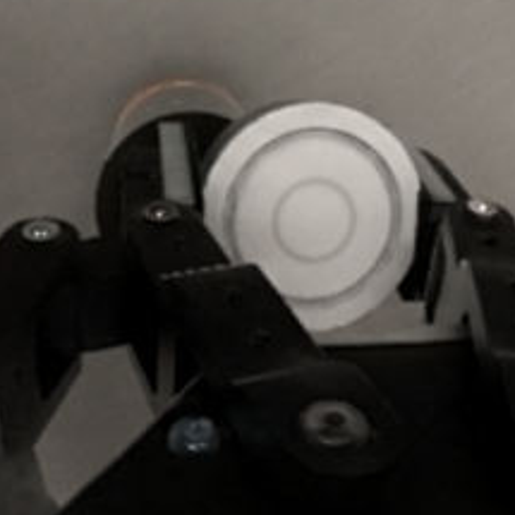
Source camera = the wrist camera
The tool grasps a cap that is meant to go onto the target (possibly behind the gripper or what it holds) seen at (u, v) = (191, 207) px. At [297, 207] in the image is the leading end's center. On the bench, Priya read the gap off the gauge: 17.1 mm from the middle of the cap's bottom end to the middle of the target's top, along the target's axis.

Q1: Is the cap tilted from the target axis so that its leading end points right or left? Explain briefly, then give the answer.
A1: Leading end at [297, 207]
10 mm back along its center line: [310, 217]
If it were straight, that would be at [306, 221]
The difference has a component of 3.9 px right
At about 5.6 px/mm, that's 3.9 / 5.6 = 0.7 mm
Its tail end leans asin(0.7 / 10) = 4° that way, so its leading end points left
Final answer: left

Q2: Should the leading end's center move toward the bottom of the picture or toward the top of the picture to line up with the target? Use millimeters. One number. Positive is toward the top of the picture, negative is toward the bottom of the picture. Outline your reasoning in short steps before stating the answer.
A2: Leading end at [297, 207], target at [191, 207]
Gap along the axis ≈ 17.1 mm
Pushed straight on, it lands at [284, 186]
Its miss has a component of 20.7 px toward the top of the picture
Scale that way ≈ 4.7 px/mm
Offset = 20.7 / 4.7 = 4.4 mm
Final answer: -4.4

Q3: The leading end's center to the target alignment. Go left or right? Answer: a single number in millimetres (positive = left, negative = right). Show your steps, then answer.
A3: Leading end at [297, 207], target at [191, 207]
Gap along the axis ≈ 17.1 mm
Pushed straight on, it lands at [284, 186]
Its miss has a component of 92.3 px right
Scale that way ≈ 4.81 px/mm
Offset = 92.3 / 4.81 = 19.2 mm
Final answer: 19.2
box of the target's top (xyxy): [95, 111, 287, 297]
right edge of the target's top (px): [289, 207]
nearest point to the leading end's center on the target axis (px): [195, 230]
